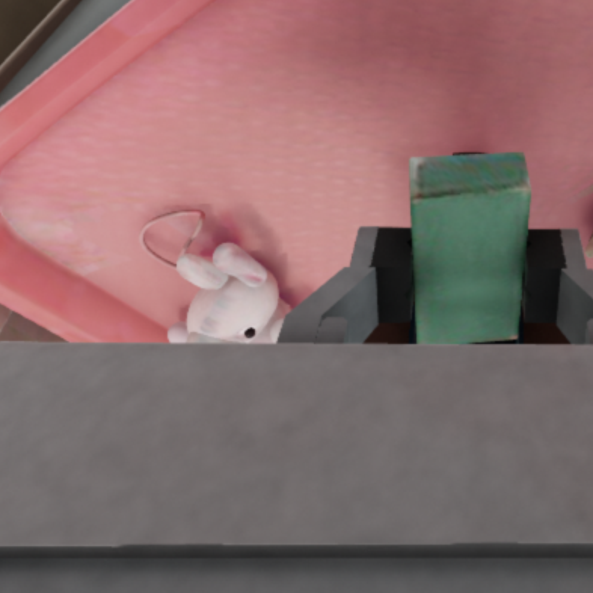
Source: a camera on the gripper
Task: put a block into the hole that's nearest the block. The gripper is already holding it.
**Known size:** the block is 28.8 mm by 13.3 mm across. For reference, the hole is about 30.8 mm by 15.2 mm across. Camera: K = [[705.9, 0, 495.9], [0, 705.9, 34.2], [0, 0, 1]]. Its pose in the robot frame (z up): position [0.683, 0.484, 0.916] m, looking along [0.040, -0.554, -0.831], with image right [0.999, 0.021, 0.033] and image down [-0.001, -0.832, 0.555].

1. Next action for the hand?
Turn the block 6 degrees clockwise, as seen from its back end. Then push it straight in.

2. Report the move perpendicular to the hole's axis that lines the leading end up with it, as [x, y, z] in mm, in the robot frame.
[0.1, 0.0, -0.1]

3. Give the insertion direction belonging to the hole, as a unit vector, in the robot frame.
[0.00, -1.00, 0.00]

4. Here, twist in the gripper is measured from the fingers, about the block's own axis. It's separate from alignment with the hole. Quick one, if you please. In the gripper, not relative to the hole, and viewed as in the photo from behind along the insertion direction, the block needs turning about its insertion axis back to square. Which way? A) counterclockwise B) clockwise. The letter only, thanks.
B

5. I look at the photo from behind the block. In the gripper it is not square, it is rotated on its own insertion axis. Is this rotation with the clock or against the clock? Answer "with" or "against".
against

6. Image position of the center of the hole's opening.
(466, 329)

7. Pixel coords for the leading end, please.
(466, 323)

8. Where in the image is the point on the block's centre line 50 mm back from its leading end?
(468, 206)

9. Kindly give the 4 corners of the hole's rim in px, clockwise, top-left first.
(416, 306), (517, 306), (519, 353), (411, 353)

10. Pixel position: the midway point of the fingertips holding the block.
(469, 244)

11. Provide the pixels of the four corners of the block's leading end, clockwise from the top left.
(416, 306), (512, 299), (518, 340), (416, 348)

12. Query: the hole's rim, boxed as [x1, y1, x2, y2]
[411, 306, 519, 353]

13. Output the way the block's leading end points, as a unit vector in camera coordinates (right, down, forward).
[-0.04, 0.82, 0.57]

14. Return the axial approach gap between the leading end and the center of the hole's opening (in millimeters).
3.0 mm

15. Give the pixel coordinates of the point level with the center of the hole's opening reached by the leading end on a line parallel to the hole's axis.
(466, 329)
